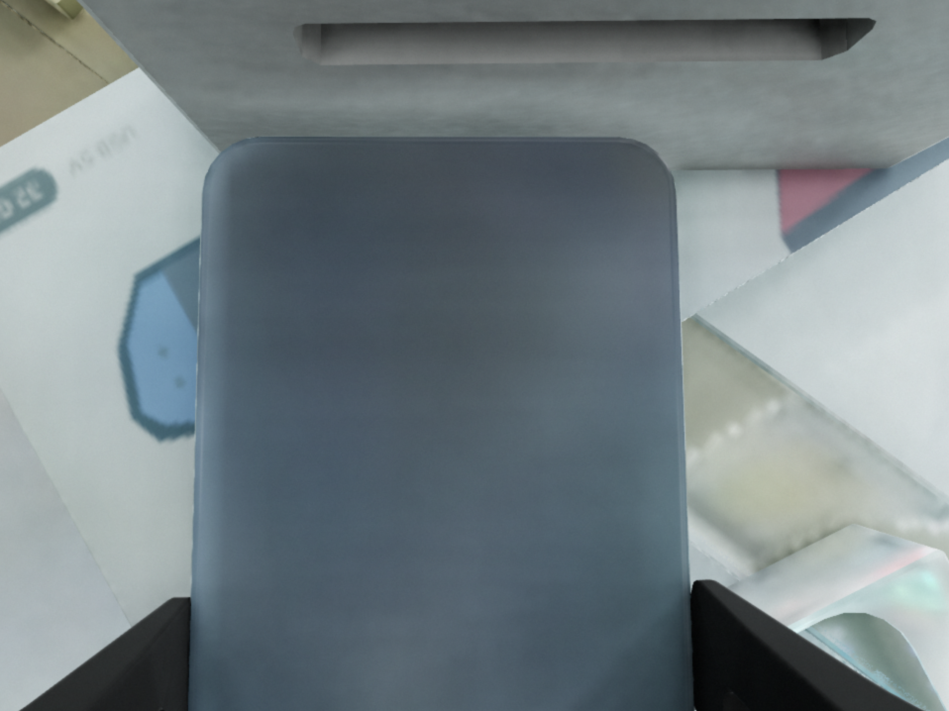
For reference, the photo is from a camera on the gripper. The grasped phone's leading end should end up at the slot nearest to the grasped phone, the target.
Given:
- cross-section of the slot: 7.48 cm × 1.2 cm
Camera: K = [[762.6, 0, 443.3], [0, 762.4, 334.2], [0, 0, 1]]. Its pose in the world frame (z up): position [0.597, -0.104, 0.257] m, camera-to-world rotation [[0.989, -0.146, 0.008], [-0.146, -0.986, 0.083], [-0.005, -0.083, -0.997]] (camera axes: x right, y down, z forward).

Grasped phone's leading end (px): (439, 141)
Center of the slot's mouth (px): (578, 42)
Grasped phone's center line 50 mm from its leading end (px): (441, 470)
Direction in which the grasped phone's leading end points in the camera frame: [0.00, -1.00, 0.10]
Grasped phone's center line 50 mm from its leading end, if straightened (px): (442, 469)
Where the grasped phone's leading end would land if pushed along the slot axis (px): (439, 93)

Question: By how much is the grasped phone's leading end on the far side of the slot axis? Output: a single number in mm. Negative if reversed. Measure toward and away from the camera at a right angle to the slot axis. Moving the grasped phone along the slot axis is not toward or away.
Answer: 14.9

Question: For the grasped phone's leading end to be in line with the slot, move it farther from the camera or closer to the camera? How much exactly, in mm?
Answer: Closer, 14.9 mm

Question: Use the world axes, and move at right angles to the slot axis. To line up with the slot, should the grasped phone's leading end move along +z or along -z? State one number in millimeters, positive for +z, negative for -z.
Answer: 16.4

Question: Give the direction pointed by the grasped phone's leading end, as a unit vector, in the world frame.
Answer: [0.14, 0.99, -0.02]

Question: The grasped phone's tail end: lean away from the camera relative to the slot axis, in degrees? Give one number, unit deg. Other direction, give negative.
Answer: -1

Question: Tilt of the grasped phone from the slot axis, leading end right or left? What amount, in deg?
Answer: 0 degrees

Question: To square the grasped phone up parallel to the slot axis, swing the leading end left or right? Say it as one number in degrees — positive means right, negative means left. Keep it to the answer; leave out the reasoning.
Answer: 0

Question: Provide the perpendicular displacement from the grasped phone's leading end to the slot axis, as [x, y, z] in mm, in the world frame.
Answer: [18.5, -2.6, 16.4]

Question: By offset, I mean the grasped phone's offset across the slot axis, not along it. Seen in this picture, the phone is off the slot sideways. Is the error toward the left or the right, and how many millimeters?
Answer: Toward the left, 19.9 mm

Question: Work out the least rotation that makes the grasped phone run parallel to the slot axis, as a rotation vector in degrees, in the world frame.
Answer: [1, 0, 0]

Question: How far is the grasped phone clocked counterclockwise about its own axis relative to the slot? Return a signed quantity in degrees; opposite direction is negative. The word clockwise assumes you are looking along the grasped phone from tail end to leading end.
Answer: -1
